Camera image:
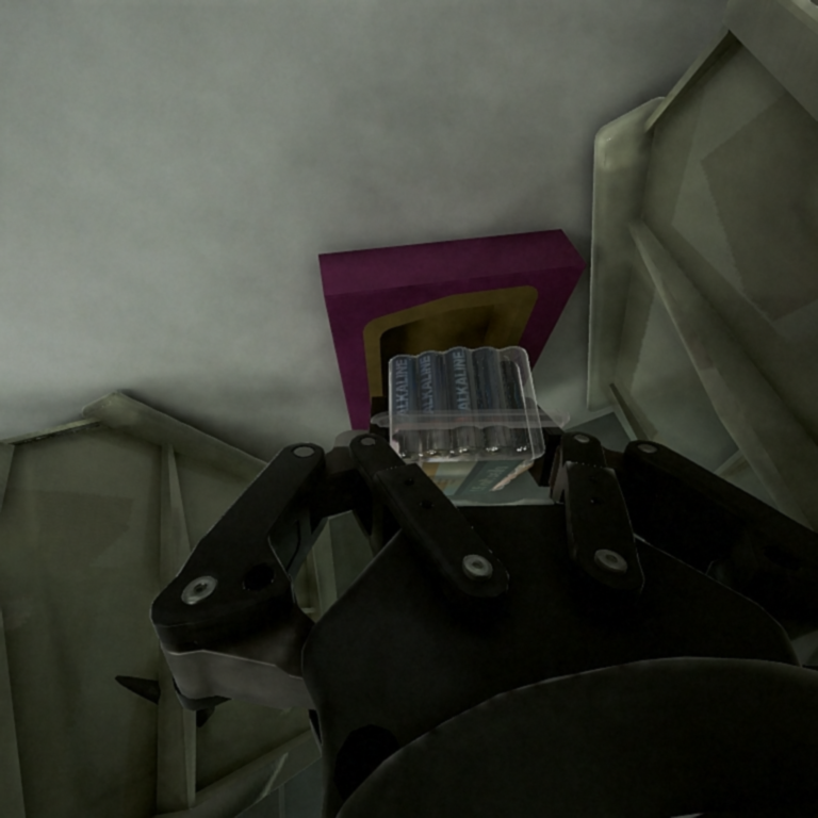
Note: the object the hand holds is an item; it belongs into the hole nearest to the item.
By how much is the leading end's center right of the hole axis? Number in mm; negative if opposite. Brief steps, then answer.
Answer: Leading end at (449, 384), hole at (442, 365)
Gap along the axis ≈ 12.4 mm
Pushed straight in, it lands at (442, 364)
Its miss has a component of 0.3 px left
Scale that way ≈ 2.1 px/mm
Offset = 0.3 / 2.1 = 0.1 mm
So: -0.1

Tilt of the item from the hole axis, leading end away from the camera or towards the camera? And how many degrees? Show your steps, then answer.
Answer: If it were straight, the item would be seen about 58° from end-on
It's seen about 63° from end-on
Its rear end leans 63 - 58 = 5° away from the camera, so its leading end points towards the camera
So: 5° towards

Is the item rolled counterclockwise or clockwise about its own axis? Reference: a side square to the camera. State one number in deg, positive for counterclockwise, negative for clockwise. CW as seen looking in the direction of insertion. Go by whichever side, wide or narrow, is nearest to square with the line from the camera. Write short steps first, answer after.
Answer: Across its leading end, its midline runs from (390, 385) to (507, 384)
Square to the camera, that would run from (391, 390) to (509, 379)
So it's rolled about 9° clockwise
So: -9

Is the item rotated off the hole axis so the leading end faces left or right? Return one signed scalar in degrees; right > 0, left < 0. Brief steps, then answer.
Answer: Leading end at (449, 384)
30 mm back along its center line: (454, 447)
If it were straight, that would be at (468, 442)
The difference has a component of 14.9 px left
At about 2.37 px/mm, that's 14.9 / 2.37 = 6.3 mm
Its rear end leans asin(6.3 / 30) = 12° that way, so its leading end points right
So: 12
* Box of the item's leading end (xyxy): [389, 344, 522, 413]
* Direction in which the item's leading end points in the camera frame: [-0.03, -0.91, 0.41]
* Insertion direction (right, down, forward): [-0.21, -0.83, 0.51]
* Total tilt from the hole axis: 13°
